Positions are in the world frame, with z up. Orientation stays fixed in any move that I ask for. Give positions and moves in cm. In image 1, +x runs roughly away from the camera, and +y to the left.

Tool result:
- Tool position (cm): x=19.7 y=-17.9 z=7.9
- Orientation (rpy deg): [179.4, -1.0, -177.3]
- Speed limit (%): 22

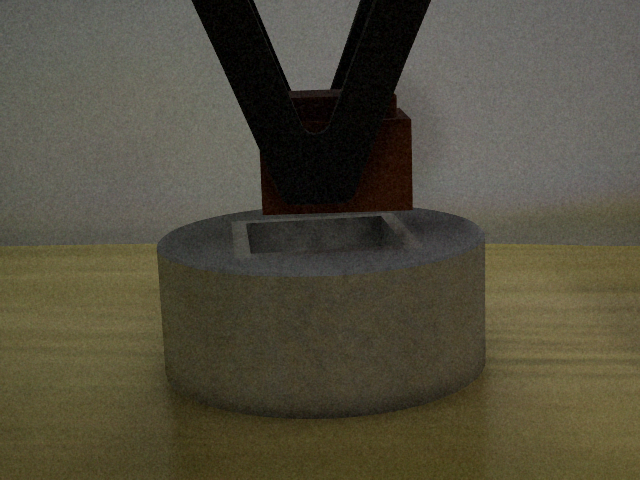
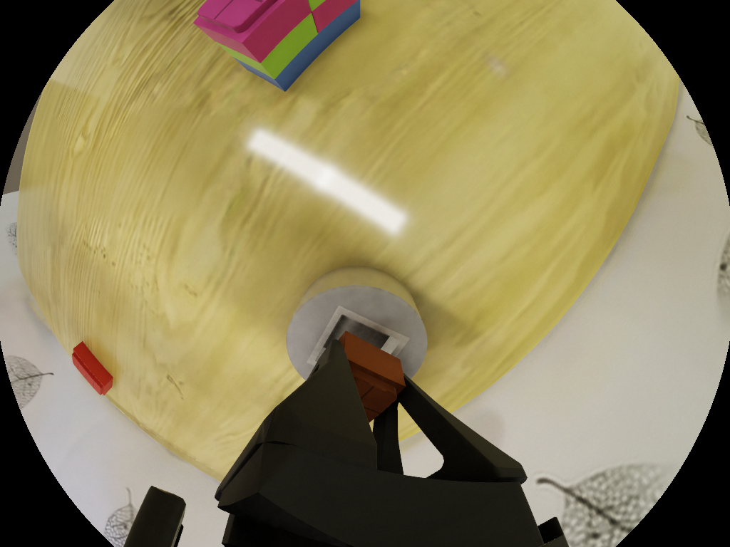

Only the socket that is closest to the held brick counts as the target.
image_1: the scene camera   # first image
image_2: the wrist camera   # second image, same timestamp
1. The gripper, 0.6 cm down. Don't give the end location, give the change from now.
x=0.0 y=0.0 z=-0.6
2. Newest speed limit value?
22%
